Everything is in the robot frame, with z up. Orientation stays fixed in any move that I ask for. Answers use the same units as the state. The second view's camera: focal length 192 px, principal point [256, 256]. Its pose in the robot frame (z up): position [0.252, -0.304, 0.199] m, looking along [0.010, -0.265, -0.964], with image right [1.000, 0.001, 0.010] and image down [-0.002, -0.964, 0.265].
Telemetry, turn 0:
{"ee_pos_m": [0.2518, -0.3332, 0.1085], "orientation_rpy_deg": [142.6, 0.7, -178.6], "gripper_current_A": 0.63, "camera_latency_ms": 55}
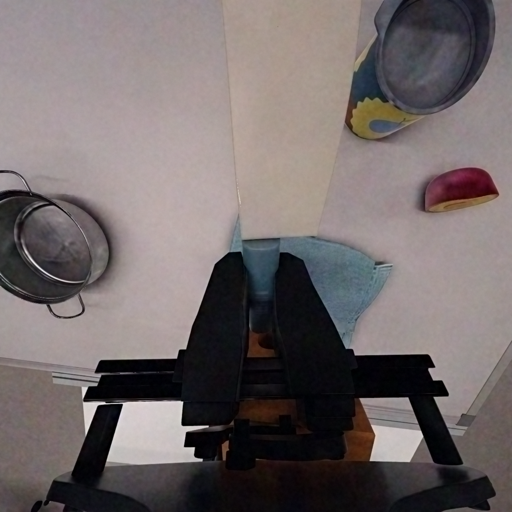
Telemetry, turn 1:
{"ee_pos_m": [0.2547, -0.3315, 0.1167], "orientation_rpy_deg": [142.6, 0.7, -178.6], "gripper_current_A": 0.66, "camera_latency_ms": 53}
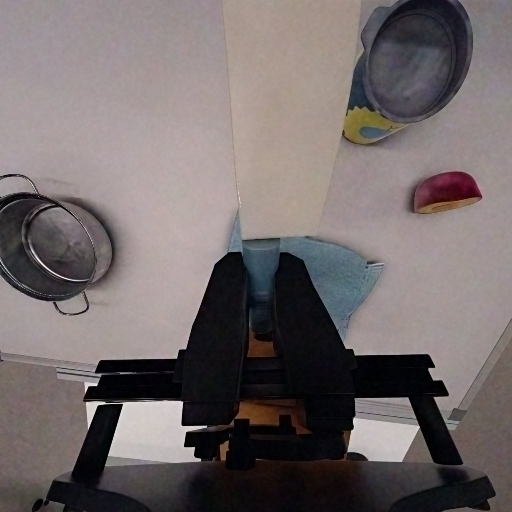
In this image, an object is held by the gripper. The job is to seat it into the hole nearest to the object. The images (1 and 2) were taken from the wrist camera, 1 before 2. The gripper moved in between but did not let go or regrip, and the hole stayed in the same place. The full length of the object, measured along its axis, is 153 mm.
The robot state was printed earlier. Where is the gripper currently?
[0.2547, -0.3315, 0.1167]

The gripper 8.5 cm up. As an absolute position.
[0.2547, -0.3315, 0.2017]
